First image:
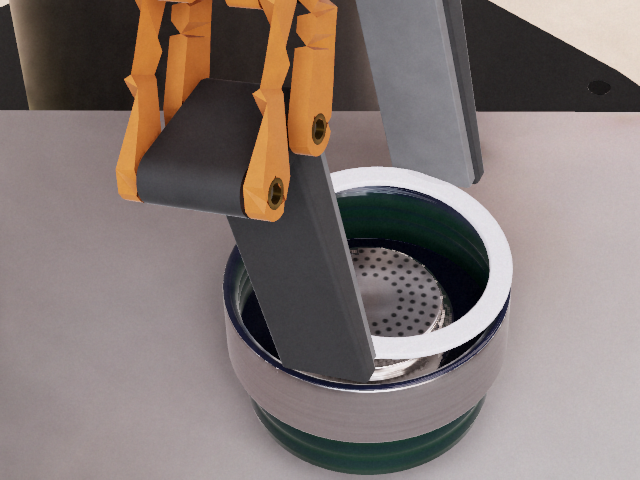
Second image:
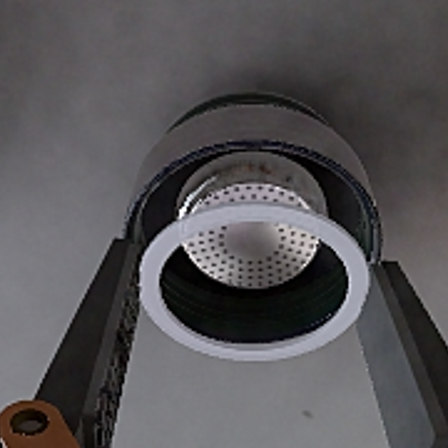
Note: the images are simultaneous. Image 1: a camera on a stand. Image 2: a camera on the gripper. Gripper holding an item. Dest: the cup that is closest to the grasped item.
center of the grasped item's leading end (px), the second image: (253, 287)
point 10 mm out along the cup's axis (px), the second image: (253, 281)
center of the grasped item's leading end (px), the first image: (386, 261)
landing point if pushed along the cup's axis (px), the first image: (386, 282)
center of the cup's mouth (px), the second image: (252, 255)
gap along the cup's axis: 7.3 mm

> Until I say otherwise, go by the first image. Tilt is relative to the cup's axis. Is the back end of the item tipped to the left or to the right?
right

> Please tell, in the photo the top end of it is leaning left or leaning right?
right
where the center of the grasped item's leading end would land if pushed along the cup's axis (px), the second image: (253, 269)

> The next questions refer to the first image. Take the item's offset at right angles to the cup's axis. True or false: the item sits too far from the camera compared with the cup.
False
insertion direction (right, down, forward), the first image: [0.02, 0.71, 0.70]
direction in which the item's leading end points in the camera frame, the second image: [0.03, -0.64, 0.77]
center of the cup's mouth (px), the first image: (366, 279)

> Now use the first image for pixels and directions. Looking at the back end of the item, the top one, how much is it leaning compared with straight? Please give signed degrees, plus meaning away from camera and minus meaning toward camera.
-3°
